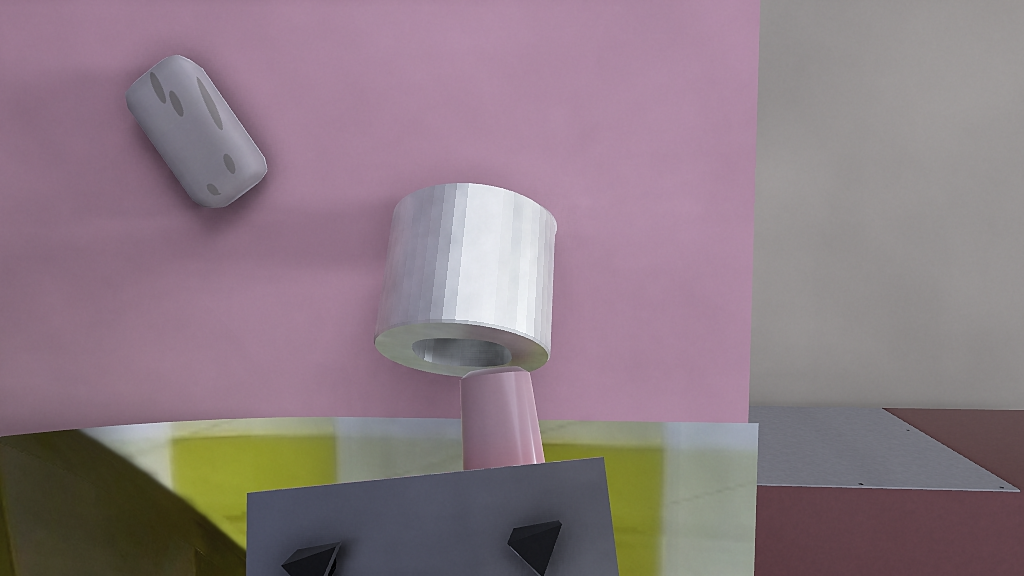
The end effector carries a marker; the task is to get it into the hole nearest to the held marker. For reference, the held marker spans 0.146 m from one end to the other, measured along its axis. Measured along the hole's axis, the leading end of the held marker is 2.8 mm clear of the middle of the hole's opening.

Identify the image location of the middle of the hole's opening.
(462, 353)

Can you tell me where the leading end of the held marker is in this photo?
(494, 370)

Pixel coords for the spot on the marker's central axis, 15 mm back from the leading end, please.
(501, 437)

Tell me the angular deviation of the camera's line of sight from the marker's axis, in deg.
83.2°

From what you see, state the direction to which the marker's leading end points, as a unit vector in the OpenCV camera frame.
[-0.11, -0.96, 0.24]

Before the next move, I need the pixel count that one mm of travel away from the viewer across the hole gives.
1.3

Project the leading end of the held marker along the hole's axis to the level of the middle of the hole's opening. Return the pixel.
(495, 358)

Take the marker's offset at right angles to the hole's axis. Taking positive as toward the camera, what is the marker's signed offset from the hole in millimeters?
-2.1 mm

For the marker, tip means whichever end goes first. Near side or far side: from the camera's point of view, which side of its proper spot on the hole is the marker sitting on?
Far side

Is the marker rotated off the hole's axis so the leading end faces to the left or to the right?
left

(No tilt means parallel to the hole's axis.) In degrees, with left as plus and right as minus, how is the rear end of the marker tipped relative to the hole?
-10.4°

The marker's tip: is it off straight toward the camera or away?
Toward, by 9.1°.

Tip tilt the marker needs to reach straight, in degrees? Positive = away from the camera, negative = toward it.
+9.1°

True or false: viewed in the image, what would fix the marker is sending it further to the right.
False

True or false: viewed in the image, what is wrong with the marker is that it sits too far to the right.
True
